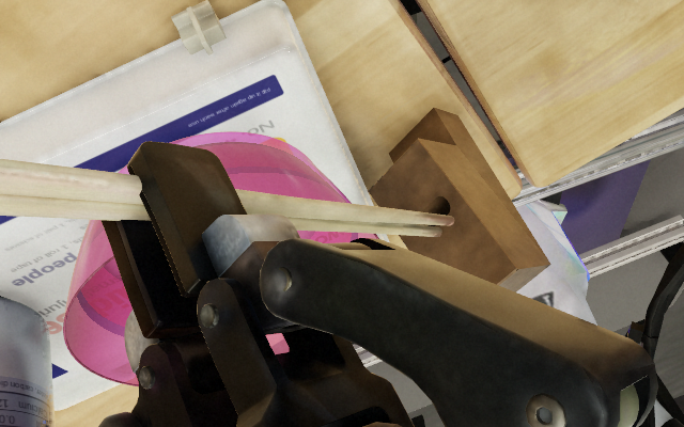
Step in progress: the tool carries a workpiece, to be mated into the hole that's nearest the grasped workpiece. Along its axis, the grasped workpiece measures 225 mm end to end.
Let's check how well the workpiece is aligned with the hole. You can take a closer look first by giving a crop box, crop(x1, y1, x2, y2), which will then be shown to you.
crop(370, 160, 530, 320)
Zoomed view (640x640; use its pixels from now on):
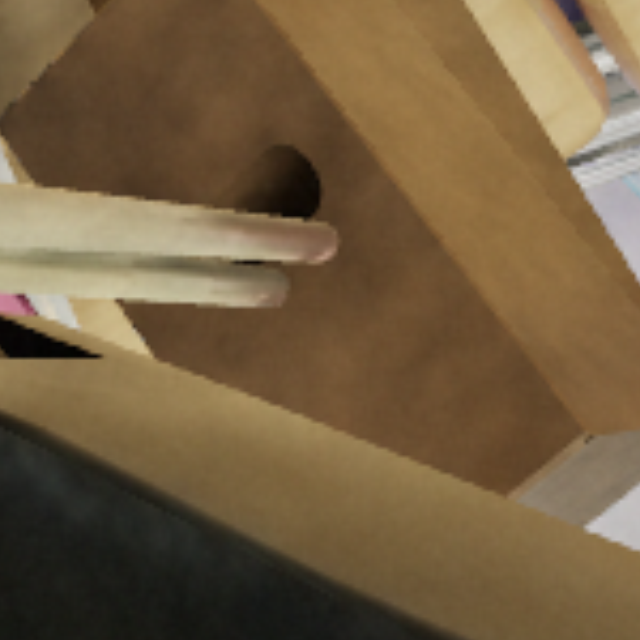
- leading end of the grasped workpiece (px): (300, 265)
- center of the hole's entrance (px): (258, 211)
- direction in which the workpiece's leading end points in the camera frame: [0.63, 0.06, 0.77]
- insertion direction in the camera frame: [0.61, 0.01, 0.79]
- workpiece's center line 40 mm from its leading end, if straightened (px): (67, 269)
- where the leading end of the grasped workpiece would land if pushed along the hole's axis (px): (335, 265)

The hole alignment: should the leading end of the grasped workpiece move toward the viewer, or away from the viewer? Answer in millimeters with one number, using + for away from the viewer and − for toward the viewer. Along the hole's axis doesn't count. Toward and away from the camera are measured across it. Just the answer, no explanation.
9

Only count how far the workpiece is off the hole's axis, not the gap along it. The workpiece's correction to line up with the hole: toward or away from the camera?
Away

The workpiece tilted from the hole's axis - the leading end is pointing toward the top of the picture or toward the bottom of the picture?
down

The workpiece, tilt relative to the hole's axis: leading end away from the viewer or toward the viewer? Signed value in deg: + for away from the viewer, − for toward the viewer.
-1.3

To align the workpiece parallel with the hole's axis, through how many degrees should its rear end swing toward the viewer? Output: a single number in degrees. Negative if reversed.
1.3
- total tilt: 3.4°
